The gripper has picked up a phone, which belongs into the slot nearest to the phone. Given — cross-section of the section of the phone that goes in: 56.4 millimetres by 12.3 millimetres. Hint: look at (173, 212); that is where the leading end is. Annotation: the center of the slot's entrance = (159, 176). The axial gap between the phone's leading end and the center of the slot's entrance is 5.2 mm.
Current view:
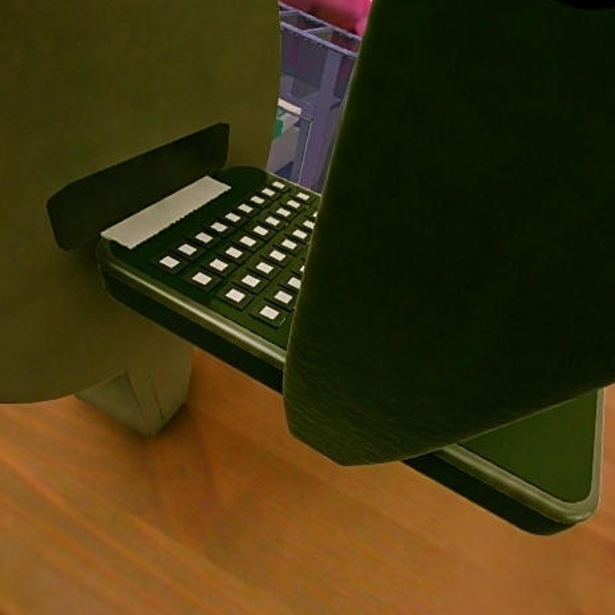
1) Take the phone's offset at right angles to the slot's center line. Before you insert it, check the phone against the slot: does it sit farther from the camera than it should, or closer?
Farther

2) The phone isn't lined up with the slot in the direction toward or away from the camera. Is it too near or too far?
Too far
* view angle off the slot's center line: 56°
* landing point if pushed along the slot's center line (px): (154, 203)

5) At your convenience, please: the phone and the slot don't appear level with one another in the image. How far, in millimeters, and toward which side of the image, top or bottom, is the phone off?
Toward the bottom, 6 mm

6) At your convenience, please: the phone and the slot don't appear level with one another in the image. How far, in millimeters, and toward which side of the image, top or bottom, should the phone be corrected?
Toward the top, 6 mm

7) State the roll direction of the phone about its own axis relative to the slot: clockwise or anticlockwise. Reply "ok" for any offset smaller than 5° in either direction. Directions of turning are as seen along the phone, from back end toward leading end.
ok

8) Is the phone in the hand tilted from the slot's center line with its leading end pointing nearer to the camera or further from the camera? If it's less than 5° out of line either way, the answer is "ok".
ok
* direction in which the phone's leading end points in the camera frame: [-0.89, -0.44, 0.09]
